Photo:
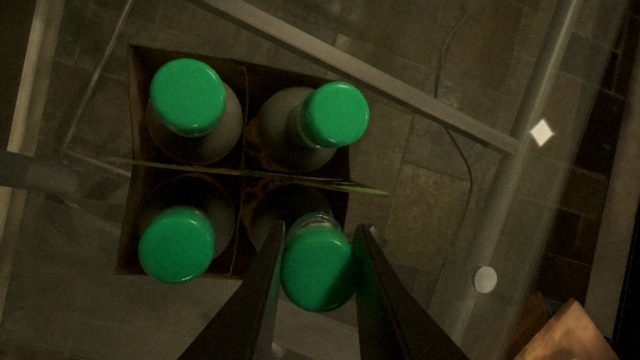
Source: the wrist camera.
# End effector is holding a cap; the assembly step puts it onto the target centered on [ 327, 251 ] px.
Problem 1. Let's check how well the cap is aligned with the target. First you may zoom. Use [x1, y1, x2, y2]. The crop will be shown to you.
[240, 220, 370, 350]
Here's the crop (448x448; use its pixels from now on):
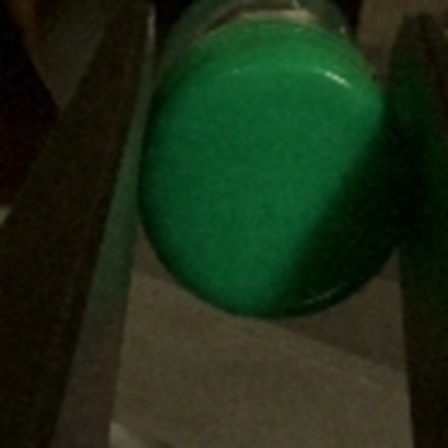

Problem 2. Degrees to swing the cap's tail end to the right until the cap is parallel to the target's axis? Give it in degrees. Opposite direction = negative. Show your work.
Leading end at (269, 142)
10 mm back along its center line: (273, 169)
If it were straight, that would be at (298, 168)
The difference has a component of 24.2 px to the left
At about 10.23 px/mm, that's 24.2 / 10.23 = 2.4 mm
Its tail end leans asin(2.4 / 10) = 14° that way, so its leading end points to the right
=> 14

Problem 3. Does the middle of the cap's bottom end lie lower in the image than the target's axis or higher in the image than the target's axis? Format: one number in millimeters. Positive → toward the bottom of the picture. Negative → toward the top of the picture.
-0.6
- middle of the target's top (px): (301, 108)
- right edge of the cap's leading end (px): (395, 141)
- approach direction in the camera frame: [-0.27, -0.04, 0.96]
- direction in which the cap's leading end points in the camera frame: [-0.04, -0.04, 1.00]
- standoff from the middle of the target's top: 15.8 mm
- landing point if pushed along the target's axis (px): (231, 108)
